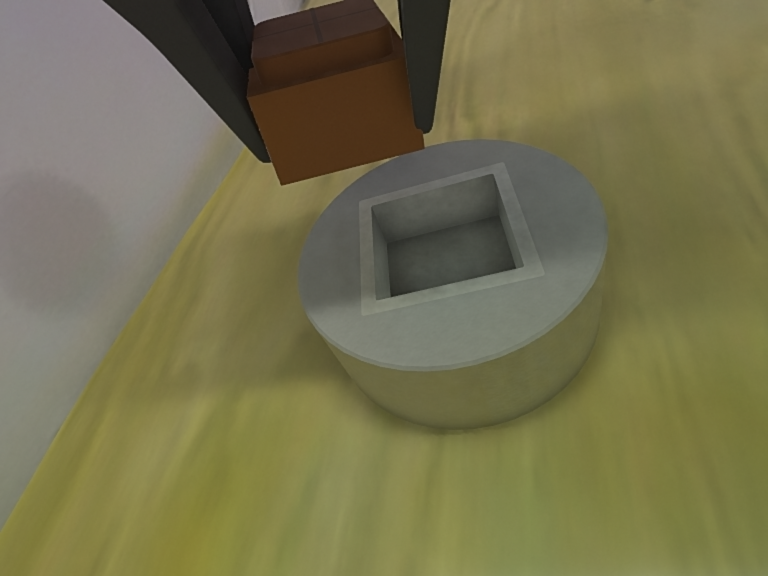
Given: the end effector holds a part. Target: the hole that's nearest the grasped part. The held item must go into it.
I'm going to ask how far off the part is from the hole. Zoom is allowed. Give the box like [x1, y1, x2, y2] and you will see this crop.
[270, 0, 740, 470]
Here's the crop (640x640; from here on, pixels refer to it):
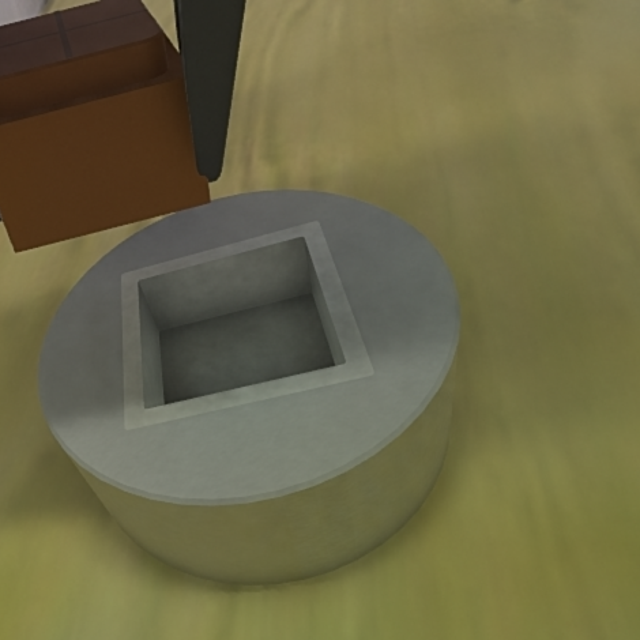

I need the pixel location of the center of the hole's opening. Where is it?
(229, 316)

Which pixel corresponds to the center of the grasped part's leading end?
(101, 183)

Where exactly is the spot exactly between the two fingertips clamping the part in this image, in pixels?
(103, 185)

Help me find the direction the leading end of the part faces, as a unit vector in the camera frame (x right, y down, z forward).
[0.18, 0.70, 0.69]

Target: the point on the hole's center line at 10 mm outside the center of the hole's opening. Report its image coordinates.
(217, 274)

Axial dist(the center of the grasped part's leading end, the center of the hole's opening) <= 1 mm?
no

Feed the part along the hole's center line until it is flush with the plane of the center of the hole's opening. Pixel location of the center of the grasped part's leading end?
(138, 273)

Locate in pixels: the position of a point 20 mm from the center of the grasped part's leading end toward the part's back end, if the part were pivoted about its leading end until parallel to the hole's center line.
(54, 70)

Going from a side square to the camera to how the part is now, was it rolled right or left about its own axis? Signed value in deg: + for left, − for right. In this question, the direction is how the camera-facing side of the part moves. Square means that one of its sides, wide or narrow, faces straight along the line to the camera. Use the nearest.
-0.3

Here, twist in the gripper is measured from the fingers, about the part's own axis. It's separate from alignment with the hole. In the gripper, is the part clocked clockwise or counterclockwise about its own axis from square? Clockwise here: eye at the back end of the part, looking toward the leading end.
counterclockwise

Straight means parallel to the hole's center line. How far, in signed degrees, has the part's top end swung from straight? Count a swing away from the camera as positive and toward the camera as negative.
+4.0°

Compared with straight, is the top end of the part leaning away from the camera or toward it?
Away

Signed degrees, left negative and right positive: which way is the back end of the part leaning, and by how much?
+7.4°

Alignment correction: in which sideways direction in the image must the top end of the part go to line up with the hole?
Left

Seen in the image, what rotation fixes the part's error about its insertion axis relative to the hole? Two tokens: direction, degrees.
clockwise 8.7

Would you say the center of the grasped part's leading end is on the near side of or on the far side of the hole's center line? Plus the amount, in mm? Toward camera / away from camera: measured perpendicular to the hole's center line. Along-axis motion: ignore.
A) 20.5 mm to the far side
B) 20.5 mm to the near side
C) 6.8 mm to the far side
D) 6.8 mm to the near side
A

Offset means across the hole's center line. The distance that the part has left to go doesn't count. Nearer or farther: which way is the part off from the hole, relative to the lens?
Farther

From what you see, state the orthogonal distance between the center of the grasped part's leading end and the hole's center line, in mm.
24.4 mm
